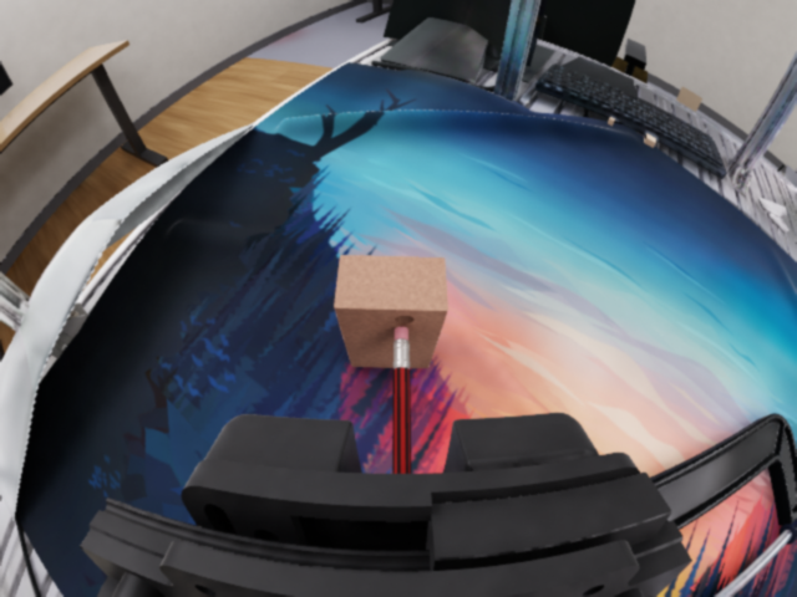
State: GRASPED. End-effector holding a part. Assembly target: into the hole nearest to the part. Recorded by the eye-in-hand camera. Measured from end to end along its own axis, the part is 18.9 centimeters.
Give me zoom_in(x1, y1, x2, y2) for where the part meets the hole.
zoom_in(340, 250, 470, 380)
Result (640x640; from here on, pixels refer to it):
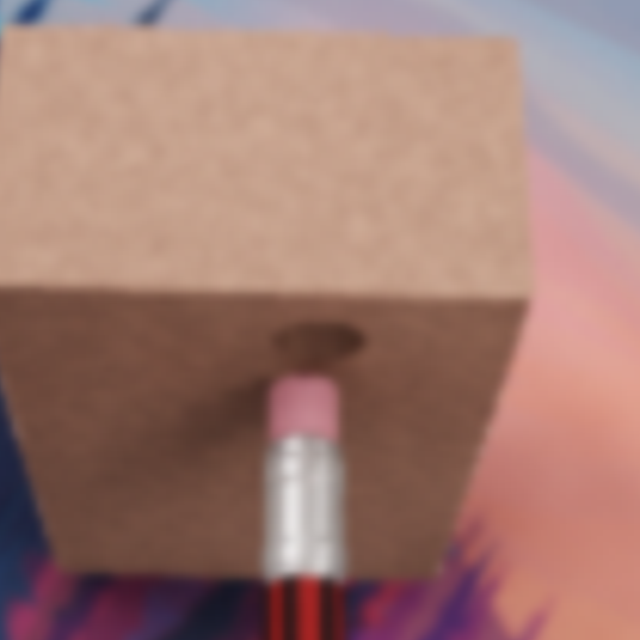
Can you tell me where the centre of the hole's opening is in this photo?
(319, 341)
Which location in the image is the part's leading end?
(303, 385)
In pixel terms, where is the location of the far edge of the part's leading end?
(303, 399)
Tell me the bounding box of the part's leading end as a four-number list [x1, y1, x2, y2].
[269, 371, 338, 399]
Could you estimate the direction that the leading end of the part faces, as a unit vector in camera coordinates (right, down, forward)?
[0.00, -0.88, 0.48]
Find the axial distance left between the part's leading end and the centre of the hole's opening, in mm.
1
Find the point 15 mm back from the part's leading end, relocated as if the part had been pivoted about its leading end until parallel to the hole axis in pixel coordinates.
(302, 520)
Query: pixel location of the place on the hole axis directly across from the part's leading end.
(319, 350)
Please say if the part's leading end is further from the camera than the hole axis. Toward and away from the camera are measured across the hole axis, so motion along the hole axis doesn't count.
Yes
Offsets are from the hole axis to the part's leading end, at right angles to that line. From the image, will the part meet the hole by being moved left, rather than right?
No
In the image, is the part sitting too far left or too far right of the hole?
Left
